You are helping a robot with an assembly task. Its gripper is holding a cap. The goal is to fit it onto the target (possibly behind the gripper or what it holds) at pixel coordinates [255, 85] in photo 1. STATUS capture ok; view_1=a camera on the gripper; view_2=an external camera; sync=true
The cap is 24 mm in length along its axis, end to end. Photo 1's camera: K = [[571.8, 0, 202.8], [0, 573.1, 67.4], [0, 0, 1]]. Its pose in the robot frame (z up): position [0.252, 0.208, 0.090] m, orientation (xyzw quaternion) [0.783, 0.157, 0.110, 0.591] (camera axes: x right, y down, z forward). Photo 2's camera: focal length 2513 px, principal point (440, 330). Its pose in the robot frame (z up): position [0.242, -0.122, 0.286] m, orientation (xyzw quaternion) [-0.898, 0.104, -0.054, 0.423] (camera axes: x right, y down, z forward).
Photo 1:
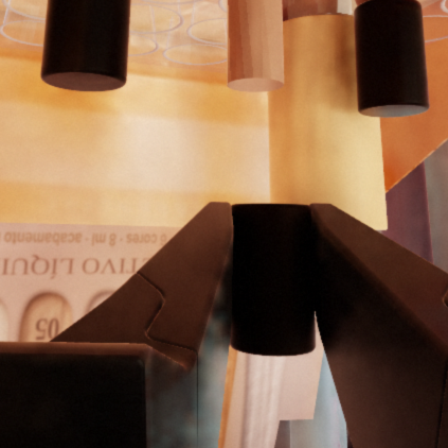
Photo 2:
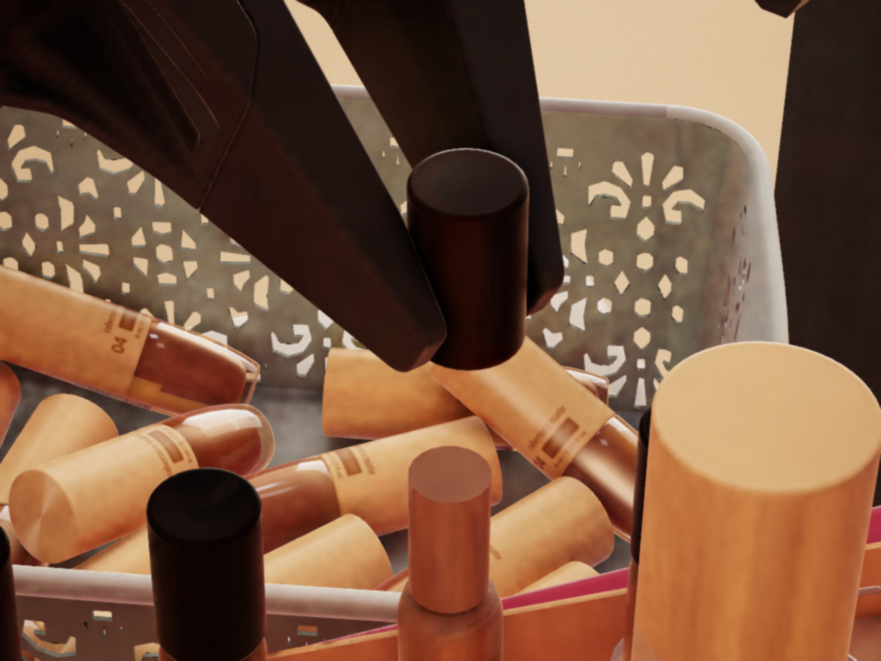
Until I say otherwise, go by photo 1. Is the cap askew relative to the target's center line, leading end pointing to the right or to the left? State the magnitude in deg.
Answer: 0°
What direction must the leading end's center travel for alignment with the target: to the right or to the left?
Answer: left
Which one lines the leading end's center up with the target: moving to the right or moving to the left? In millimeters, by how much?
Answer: left, 2.5 mm
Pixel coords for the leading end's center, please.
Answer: (270, 204)
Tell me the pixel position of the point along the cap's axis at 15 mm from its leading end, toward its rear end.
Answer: (271, 292)
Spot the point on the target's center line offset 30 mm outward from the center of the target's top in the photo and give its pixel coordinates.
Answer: (257, 248)
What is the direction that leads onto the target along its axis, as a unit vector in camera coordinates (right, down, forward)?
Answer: [0.01, -0.96, 0.28]
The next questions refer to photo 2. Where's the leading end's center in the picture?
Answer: (467, 334)
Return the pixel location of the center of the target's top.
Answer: (449, 474)
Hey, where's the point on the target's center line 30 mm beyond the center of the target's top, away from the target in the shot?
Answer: (452, 295)
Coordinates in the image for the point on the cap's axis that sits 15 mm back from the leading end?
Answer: (469, 240)
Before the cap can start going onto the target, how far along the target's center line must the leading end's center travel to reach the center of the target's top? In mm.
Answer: 22.4 mm
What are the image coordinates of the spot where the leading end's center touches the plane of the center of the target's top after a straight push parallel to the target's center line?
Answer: (464, 466)
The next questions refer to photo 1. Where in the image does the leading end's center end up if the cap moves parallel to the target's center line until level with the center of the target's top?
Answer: (268, 85)
